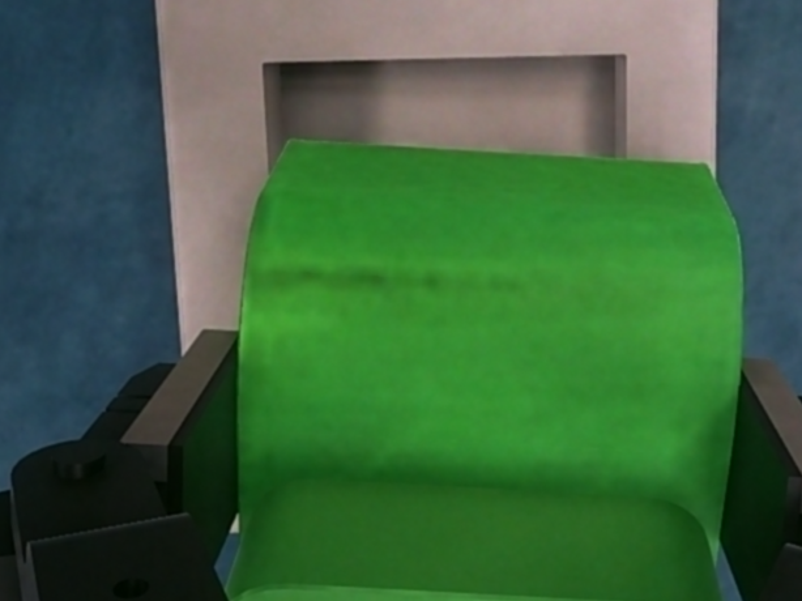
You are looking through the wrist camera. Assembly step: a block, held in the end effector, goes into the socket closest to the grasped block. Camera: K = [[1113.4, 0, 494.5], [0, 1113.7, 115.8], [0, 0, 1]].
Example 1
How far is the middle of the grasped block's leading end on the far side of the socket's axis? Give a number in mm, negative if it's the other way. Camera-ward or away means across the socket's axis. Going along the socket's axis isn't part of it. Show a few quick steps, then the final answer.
Leading end at (487, 336), socket at (449, 234)
Gap along the axis ≈ 31.3 mm
Pushed straight in, it lands at (486, 273)
Its miss has a component of 38.0 px further from the camera
Scale that way ≈ 5.22 px/mm
Offset = 38.0 / 5.22 = 7.3 mm
Answer: 7.3

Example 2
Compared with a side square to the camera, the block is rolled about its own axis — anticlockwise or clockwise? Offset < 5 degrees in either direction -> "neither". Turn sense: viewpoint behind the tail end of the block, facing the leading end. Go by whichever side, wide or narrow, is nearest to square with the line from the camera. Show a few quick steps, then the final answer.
Across its leading end, its midline runs from (288, 325) to (685, 347)
Square to the camera, that would run from (288, 330) to (685, 342)
So it's rolled about 2° clockwise
Answer: neither

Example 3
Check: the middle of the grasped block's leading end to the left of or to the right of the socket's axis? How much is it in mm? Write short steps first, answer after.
Leading end at (487, 336), socket at (449, 234)
Gap along the axis ≈ 31.3 mm
Pushed straight in, it lands at (486, 273)
Its miss has a component of 37.8 px to the right
Scale that way ≈ 5.42 px/mm
Offset = 37.8 / 5.42 = 7.0 mm
Answer: right, 7.0 mm

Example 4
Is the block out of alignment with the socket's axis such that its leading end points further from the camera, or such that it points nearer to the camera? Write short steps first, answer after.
Leading end at (487, 336)
50 mm back along its center line: (480, 555)
If it were straight, that would be at (489, 499)
The difference has a component of 58.7 px further from the camera
At about 8.07 px/mm, that's 58.7 / 8.07 = 7.3 mm
Its tail end leans asin(7.3 / 50) = 8° that way, so its leading end points nearer to the camera
Answer: nearer

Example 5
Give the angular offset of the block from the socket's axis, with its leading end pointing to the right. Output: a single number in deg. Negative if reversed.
1

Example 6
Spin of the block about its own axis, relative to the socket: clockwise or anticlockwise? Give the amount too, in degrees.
clockwise, 5 degrees

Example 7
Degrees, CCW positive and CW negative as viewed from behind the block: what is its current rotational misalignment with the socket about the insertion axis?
-5°
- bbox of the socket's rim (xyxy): [261, 54, 626, 405]
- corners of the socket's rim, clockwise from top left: (261, 62), (626, 54), (626, 396), (282, 405)
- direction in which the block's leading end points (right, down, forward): [0.01, -0.32, 0.95]
